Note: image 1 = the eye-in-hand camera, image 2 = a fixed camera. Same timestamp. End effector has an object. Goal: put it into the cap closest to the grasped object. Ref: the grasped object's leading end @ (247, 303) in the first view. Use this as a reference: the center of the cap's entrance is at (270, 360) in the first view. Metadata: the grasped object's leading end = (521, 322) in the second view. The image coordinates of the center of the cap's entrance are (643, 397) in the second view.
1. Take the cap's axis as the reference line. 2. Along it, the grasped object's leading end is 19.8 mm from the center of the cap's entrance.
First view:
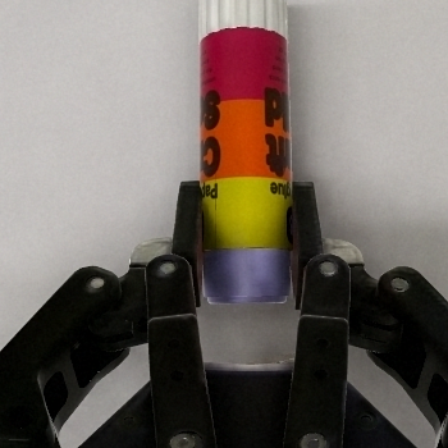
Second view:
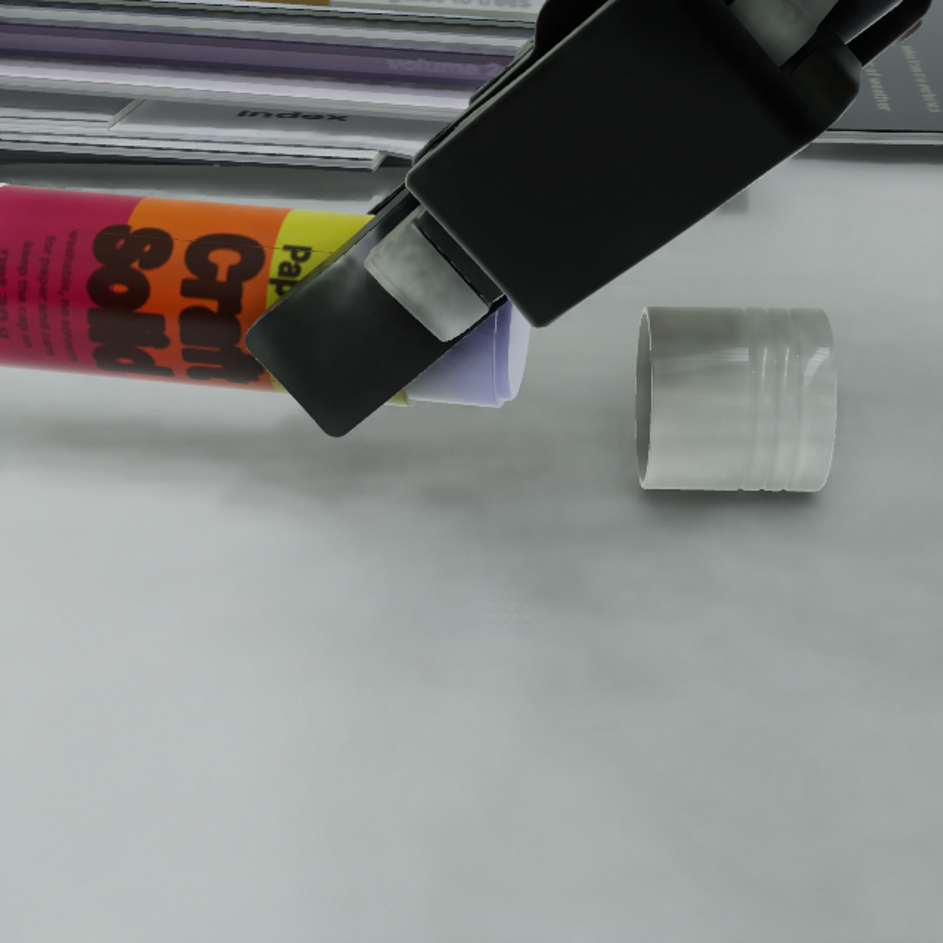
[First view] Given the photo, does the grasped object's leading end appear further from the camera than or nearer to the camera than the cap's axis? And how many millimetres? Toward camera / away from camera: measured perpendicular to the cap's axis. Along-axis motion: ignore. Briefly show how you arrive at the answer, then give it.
The first view: leading end at (247, 303), cap at (270, 360)
The second view: leading end at (521, 322), cap at (643, 397)
Let g be the gap along the axis, d the offset away from the first view's camera, and s the offset to the right in the first view
s ≈ -3.7 mm
In the first view it looks 18.8 mm out along the axis: 1.0 g + 0.07 d = 18.8
In the second view it looks -11.4 mm across the axis (down is positive): 0.93 d - 0.37 s = -11.4
Solving: g = 19.8 mm, d = -13.7 mm
=> Nearer, 13.7 mm
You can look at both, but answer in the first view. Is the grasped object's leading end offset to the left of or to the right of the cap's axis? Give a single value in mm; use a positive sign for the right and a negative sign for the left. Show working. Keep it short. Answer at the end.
Leading end at (247, 303), cap at (270, 360)
Gap along the axis ≈ 19.8 mm
Pushed straight in, it lands at (260, 365)
Its miss has a component of 11.6 px to the left
Scale that way ≈ 3.14 px/mm
Offset = 11.6 / 3.14 = 3.7 mm
=> -3.7
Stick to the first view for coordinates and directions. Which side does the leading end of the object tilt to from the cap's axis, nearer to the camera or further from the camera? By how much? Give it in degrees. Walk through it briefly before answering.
If it were straight, the object would be seen about 91° from end-on
It's seen about 90° from end-on
Its back end leans 91 - 90 = 1° nearer to the camera, so its leading end points further from the camera
=> Further, 1 degree
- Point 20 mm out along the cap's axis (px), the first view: (258, 301)
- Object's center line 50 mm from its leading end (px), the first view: (245, 144)
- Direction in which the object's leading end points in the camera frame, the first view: [0.01, 0.99, -0.12]
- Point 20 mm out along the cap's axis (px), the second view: (517, 396)
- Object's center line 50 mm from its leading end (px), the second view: (208, 294)
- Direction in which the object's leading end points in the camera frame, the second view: [0.98, 0.10, -0.15]
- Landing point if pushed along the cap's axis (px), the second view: (649, 323)
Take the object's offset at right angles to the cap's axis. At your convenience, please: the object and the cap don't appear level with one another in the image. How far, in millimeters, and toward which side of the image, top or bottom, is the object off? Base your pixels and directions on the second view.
Toward the top, 11.6 mm
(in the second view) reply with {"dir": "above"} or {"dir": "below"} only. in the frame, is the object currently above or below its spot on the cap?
{"dir": "above"}
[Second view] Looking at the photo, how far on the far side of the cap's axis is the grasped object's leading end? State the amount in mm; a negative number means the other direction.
-8.3
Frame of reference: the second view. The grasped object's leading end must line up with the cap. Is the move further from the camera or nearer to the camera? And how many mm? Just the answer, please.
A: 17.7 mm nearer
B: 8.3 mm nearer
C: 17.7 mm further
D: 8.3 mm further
D
